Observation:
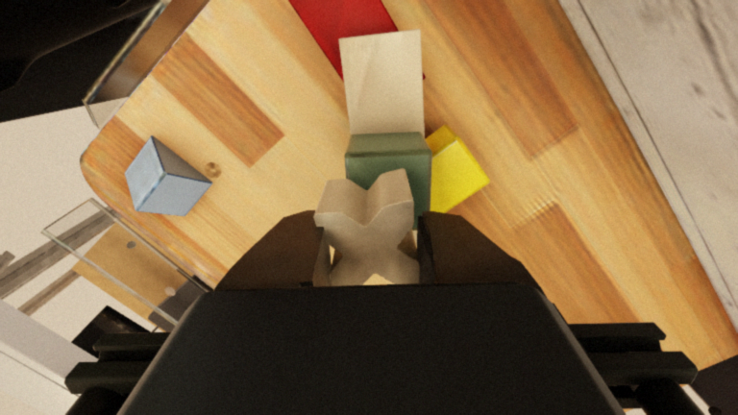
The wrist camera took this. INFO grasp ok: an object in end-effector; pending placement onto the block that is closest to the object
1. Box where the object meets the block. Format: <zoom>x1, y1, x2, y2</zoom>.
<zoom>240, 70, 470, 300</zoom>
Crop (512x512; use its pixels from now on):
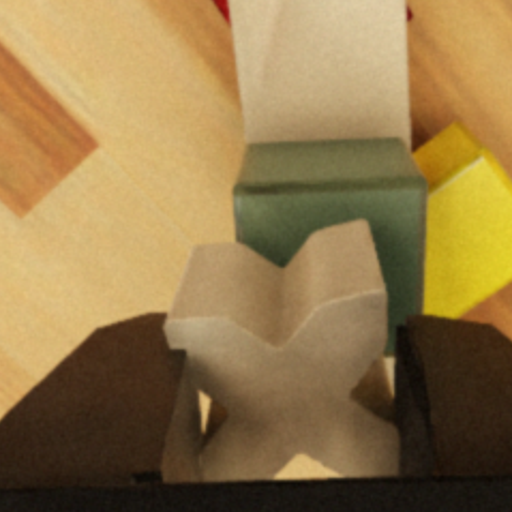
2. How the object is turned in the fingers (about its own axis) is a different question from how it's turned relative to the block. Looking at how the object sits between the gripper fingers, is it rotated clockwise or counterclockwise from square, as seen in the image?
Counterclockwise
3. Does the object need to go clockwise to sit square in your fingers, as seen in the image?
Yes
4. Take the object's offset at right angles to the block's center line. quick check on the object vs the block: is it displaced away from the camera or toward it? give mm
away from the camera, 1.0 mm
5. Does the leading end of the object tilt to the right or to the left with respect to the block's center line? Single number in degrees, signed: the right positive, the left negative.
0
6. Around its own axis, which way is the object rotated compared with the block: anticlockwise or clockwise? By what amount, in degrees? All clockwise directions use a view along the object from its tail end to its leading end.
7° anticlockwise
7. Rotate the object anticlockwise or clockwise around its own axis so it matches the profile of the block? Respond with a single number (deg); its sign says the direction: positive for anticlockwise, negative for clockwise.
-7
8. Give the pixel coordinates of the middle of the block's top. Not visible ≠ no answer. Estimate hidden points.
[331, 277]
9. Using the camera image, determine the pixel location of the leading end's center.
[291, 312]
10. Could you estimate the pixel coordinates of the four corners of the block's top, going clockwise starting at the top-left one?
[230, 185], [430, 177], [423, 359], [243, 365]
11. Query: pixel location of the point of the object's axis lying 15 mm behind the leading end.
[291, 363]
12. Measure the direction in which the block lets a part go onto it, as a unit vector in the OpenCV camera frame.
[0.00, -0.42, 0.91]
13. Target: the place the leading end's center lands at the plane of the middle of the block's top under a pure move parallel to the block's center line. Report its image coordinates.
[291, 285]
